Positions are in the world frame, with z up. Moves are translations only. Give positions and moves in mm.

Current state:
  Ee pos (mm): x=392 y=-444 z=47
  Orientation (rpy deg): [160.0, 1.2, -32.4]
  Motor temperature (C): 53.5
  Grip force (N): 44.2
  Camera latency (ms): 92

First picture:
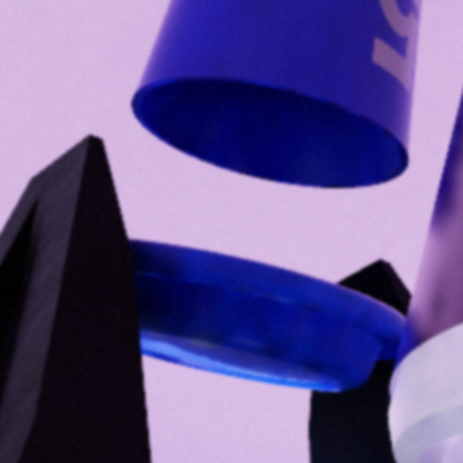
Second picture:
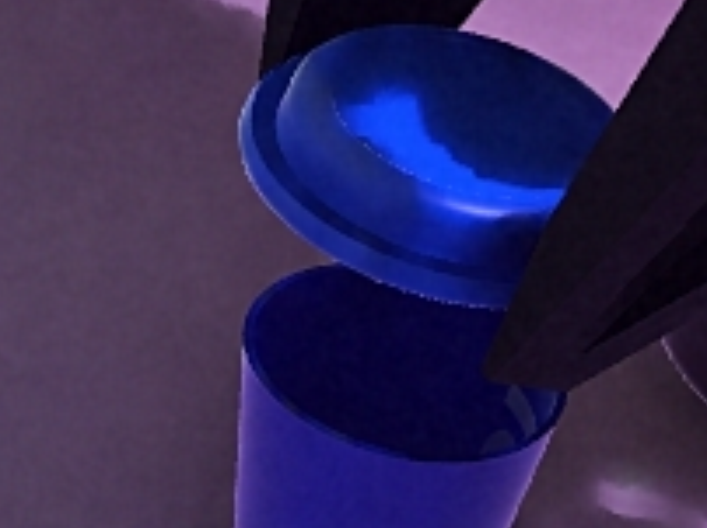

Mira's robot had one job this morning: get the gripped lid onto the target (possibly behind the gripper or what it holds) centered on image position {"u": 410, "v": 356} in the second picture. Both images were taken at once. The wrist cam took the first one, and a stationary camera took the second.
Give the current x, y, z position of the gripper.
x=392 y=-444 z=47
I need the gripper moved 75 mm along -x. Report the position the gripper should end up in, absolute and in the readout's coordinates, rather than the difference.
x=317 y=-444 z=47
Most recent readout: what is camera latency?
92 ms
